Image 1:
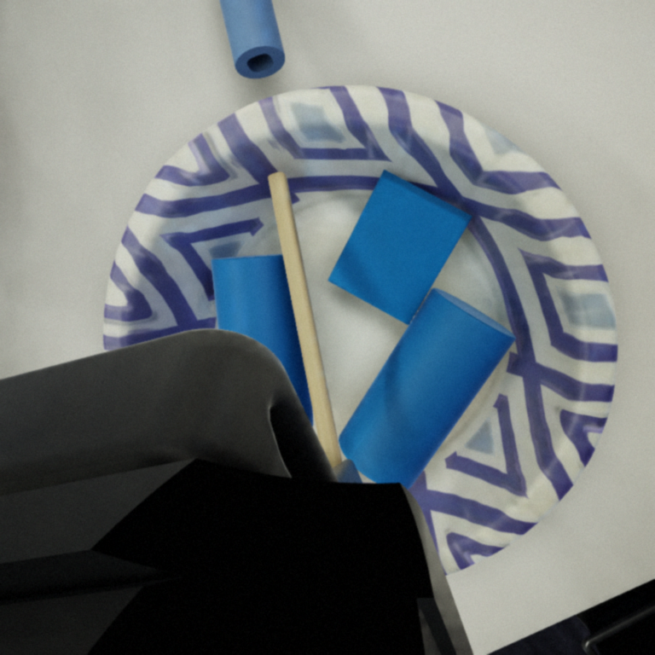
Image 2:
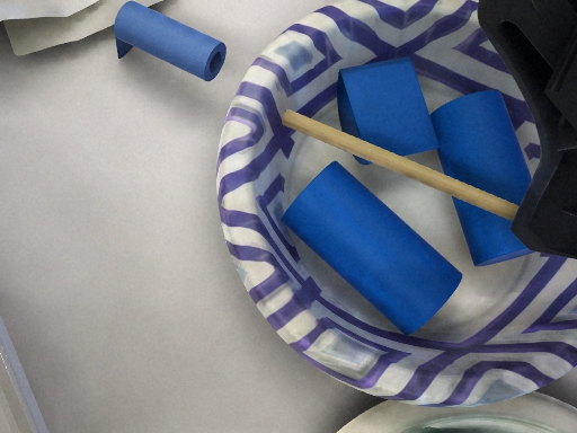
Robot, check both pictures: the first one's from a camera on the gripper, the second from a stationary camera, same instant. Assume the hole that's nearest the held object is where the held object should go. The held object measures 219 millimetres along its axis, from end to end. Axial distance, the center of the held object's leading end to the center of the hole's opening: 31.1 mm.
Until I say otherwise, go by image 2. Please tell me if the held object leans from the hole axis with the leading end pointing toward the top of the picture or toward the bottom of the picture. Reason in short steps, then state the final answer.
Leading end at (285, 116)
50 mm back along its center line: (414, 171)
If it were straight, that would be at (412, 178)
The difference has a component of 7.1 px toward the top of the picture
At about 3.01 px/mm, that's 7.1 / 3.01 = 2.4 mm
Its rear end leans asin(2.4 / 50) = 3° that way, so its leading end points toward the bottom of the picture
Answer: down
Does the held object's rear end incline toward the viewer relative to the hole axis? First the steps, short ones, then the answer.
If it were straight, the held object would be seen about 74° from end-on
It's seen about 68° from end-on
Its rear end leans 74 - 68 = 6° toward the viewer, so its leading end points away from the viewer
Answer: yes
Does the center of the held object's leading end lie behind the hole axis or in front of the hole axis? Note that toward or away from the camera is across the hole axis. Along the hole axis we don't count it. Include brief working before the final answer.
Image 2: leading end at (285, 116), hole at (215, 62)
Image 1: leading end at (277, 176), hole at (260, 63)
Let g be the gap along the axis, d the offset away from image 2's camera, and s the offset downward in image 2
s ≈ 6.8 mm
In image 2 it looks 29.8 mm out along the axis: 0.92 g + 0.39 d - 0.01 s = 29.8
In image 1 it looks -3.0 mm across the axis (right is positive): 0.66 d - 0.75 s = -3.0
Solving: g = 31.1 mm, d = 3.2 mm
Answer: behind
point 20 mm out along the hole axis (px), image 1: (275, 128)
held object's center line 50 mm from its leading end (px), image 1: (308, 337)
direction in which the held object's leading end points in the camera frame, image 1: [-0.19, -0.97, 0.17]
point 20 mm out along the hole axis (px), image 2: (263, 85)
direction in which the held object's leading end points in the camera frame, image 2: [-0.86, -0.41, 0.31]
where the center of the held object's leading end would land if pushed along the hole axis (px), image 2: (210, 81)
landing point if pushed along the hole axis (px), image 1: (254, 79)
